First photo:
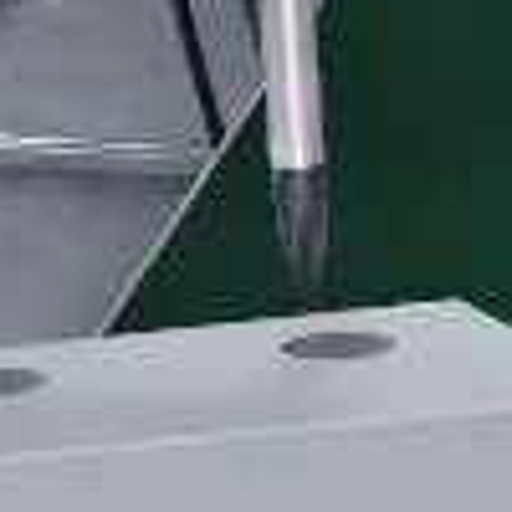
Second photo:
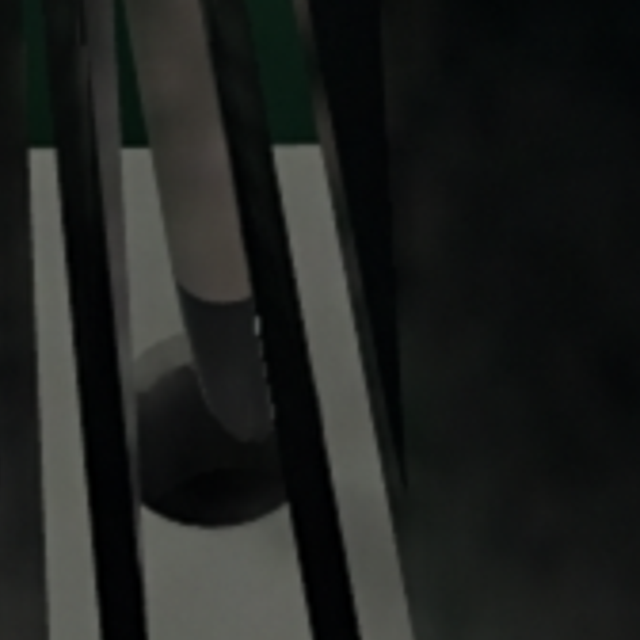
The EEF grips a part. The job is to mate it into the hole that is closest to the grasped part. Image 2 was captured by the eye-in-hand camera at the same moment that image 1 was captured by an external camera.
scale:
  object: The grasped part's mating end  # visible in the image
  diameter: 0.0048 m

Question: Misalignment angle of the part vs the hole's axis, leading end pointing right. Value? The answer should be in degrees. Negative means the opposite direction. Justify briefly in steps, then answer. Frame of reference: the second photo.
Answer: Leading end at (251, 432)
20 mm back along its center line: (211, 166)
If it were straight, that would be at (217, 172)
The difference has a component of 4.9 px left
At about 23.65 px/mm, that's 4.9 / 23.65 = 0.2 mm
Its tail end leans asin(0.2 / 20) = 1° that way, so its leading end points right
=> 1
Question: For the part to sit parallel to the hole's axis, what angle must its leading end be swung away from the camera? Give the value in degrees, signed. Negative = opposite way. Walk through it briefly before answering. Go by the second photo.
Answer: If it were straight, the part would be seen about 31° from end-on
It's seen about 32° from end-on
Its tail end leans 32 - 31 = 1° away from the camera, so its leading end points towards the camera
=> 1
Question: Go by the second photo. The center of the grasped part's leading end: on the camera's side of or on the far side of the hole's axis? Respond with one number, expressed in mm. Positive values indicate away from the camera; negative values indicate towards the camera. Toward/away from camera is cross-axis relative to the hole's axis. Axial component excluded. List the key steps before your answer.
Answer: The second photo: leading end at (251, 432), hole at (213, 424)
The first photo: leading end at (308, 309), hole at (337, 345)
Let g be the gap along the axis, d the offset away from the second photo's camera, and s the offset to the right in the second photo
s ≈ 1.8 mm
In the second photo it looks -0.6 mm out along the axis: 0.52 g + 0.85 d - 0.01 s = -0.6
In the first photo it looks 3.5 mm out along the axis: 0.97 g + 0.1 d - 0.22 s = 3.5
Solving: g = 4.4 mm, d = -3.4 mm
=> -3.4
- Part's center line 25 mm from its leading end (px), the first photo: (291, 47)
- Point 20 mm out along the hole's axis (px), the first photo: (322, 140)
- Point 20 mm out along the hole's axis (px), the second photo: (177, 175)
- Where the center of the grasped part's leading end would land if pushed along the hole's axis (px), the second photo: (258, 483)
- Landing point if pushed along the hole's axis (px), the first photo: (312, 354)
